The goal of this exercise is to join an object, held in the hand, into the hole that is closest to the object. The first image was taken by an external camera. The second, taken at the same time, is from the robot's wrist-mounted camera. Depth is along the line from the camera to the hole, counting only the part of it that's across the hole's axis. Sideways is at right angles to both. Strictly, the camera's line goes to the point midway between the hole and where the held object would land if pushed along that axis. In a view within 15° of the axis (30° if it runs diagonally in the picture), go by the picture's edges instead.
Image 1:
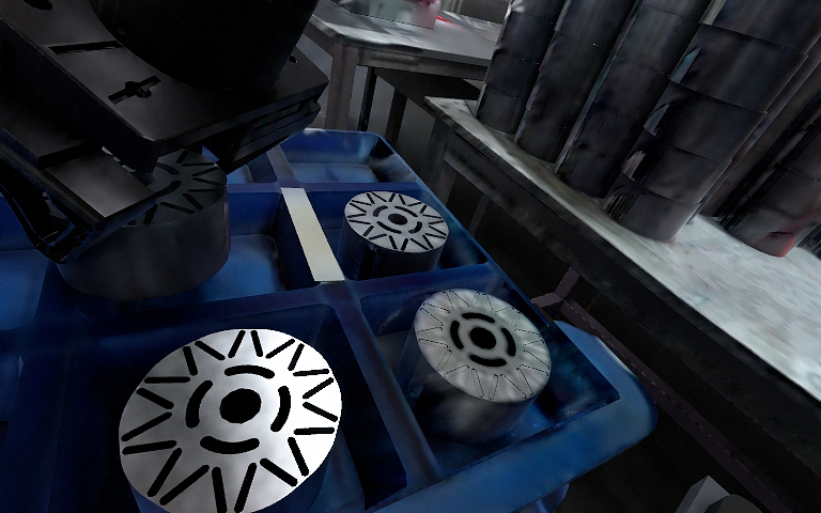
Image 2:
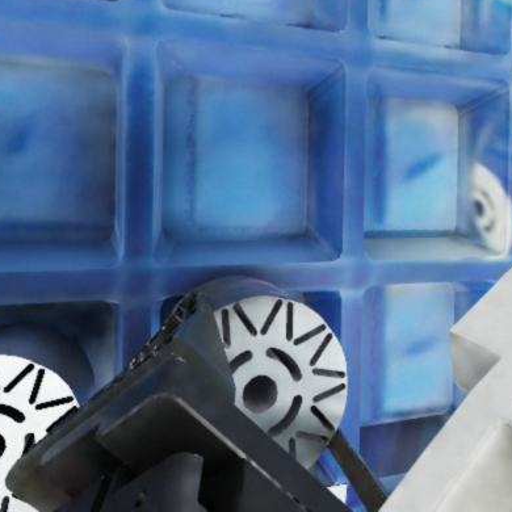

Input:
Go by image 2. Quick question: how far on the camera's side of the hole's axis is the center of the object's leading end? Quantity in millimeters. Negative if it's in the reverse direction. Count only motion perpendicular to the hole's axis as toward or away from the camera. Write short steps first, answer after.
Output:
Image 2: leading end at (233, 352), hole at (251, 397)
Image 1: leading end at (151, 248), hole at (205, 239)
Let g be the gap along the axis, d the offset away from image 2's camera, and s the offset to the right in image 2
s ≈ 3.5 mm
In image 2 it looks -20.6 mm out along the axis: 0.55 g + 0.84 d - 0.01 s = -20.6
In image 1 it looks -3.4 mm out along the axis: 0.8 g + 0.33 d + 0.51 s = -3.4
Solving: g = 5.0 mm, d = -27.7 mm
Final answer: 27.7
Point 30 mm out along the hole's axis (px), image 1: (202, 194)
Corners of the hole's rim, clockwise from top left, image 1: (95, 195), (281, 192), (321, 286), (75, 320)
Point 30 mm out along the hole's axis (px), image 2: (271, 434)
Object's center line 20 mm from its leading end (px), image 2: (245, 370)
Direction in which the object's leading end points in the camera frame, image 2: [-0.25, 0.01, 0.97]
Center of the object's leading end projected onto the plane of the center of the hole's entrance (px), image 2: (231, 348)
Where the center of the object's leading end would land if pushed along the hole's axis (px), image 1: (152, 255)
